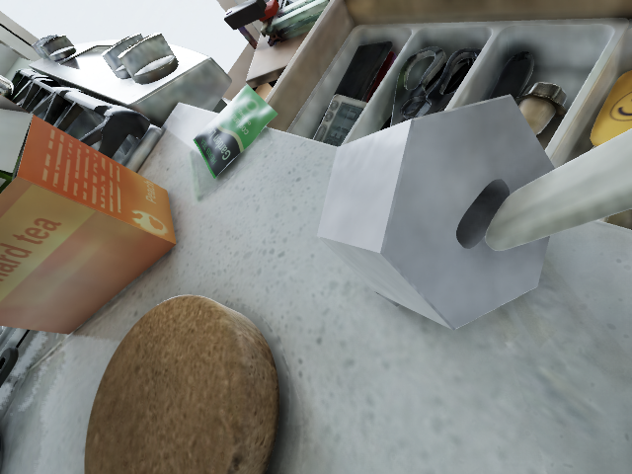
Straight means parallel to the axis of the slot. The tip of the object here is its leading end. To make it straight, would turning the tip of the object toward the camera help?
Yes

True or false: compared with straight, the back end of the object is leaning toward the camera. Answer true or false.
true

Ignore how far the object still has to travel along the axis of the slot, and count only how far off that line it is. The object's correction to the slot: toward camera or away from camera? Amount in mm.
Away from camera, 2 mm.

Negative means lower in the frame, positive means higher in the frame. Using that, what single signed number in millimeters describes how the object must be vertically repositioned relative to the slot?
+2 mm

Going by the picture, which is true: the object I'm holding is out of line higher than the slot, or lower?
lower

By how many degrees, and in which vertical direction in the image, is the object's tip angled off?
21° down

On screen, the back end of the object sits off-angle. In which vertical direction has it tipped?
Up
